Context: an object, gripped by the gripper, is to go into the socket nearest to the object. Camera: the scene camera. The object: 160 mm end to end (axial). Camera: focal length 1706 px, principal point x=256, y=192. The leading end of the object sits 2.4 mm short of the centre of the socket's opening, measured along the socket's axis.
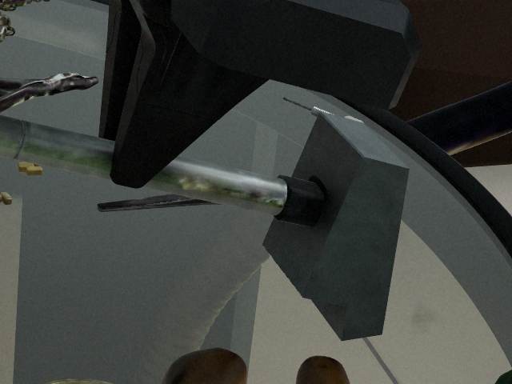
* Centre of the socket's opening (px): x=311, y=202
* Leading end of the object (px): x=314, y=205
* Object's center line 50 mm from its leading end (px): x=185, y=176
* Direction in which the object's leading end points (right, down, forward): [0.87, 0.19, 0.46]
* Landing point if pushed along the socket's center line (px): x=320, y=206
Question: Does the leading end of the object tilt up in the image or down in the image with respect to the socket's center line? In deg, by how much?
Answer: Up, 1 deg
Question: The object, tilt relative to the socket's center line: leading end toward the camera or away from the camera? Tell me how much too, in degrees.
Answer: 0 deg
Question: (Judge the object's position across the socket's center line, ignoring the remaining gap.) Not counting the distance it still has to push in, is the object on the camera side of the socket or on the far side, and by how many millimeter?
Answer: On the camera side, 6.3 mm.
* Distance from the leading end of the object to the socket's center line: 0.0064 m
